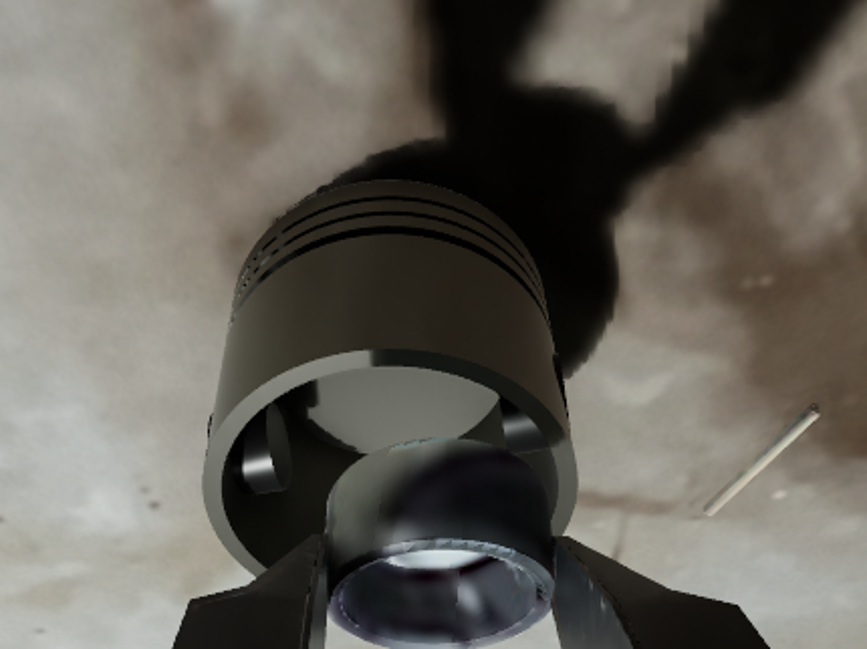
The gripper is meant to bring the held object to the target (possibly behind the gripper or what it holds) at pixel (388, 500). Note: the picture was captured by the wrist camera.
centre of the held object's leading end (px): (436, 502)
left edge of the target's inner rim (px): (222, 504)
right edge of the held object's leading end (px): (548, 499)
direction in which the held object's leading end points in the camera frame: [0.01, -0.84, 0.54]
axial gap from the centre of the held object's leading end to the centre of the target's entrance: 21.3 mm
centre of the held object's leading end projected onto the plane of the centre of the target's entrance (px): (431, 401)

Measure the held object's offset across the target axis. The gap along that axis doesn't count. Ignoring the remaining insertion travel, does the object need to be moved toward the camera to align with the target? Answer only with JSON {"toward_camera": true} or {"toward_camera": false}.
{"toward_camera": false}

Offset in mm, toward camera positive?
20.6 mm

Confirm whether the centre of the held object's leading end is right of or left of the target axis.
right

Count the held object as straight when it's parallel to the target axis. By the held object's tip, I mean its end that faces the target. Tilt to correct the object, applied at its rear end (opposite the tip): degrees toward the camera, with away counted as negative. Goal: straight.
11°
